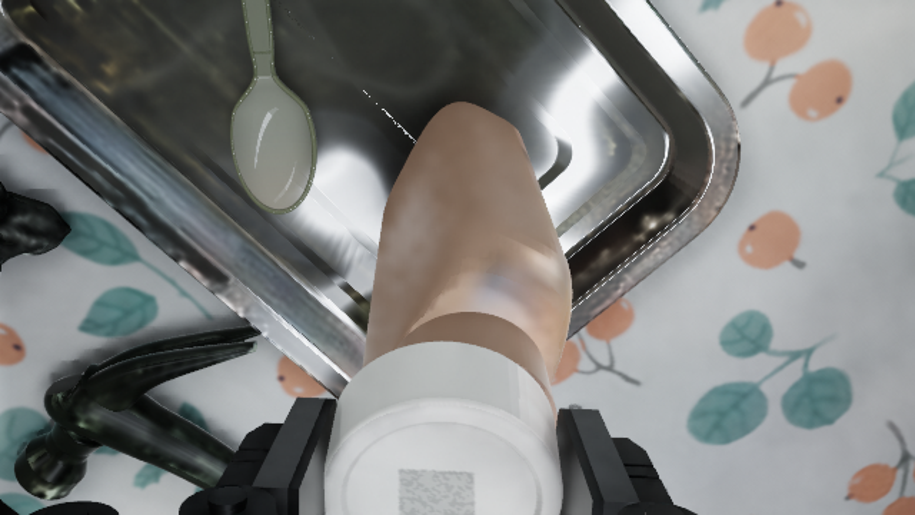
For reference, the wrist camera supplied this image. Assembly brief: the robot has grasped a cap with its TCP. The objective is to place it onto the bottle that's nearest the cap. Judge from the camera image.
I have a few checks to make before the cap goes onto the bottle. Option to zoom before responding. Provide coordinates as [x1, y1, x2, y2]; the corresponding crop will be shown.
[220, 75, 660, 515]
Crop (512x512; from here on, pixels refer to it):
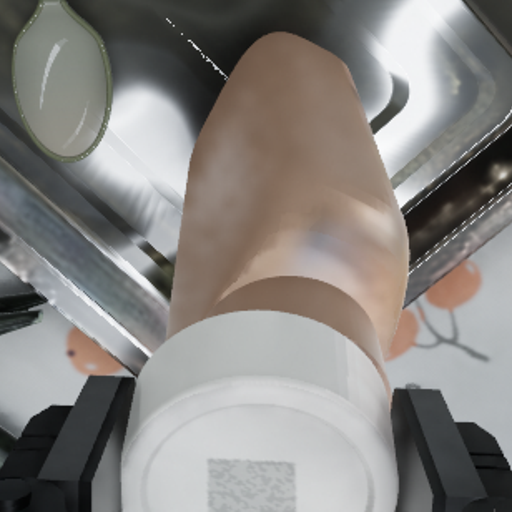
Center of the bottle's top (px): (291, 413)
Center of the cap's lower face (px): (259, 418)
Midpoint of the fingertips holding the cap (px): (262, 455)
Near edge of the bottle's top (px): (286, 323)
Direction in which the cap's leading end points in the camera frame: [0.00, -0.45, 0.89]
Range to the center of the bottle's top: 18.3 cm
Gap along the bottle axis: 0.016 m
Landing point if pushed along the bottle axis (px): (258, 363)
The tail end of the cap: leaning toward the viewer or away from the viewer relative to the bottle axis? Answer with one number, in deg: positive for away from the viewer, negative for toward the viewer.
4
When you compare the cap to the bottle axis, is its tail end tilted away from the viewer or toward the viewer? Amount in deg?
4° away
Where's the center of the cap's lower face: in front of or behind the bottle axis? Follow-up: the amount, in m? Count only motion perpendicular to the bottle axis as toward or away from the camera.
0.011 m in front
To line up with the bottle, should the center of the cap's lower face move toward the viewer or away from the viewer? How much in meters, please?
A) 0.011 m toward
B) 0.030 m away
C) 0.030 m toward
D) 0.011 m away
D
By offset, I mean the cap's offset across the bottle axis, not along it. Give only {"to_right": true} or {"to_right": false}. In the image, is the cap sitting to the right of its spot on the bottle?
{"to_right": false}
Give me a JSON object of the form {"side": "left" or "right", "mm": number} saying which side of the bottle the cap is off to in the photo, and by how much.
{"side": "left", "mm": 5}
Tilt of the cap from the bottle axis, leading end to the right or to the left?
Right
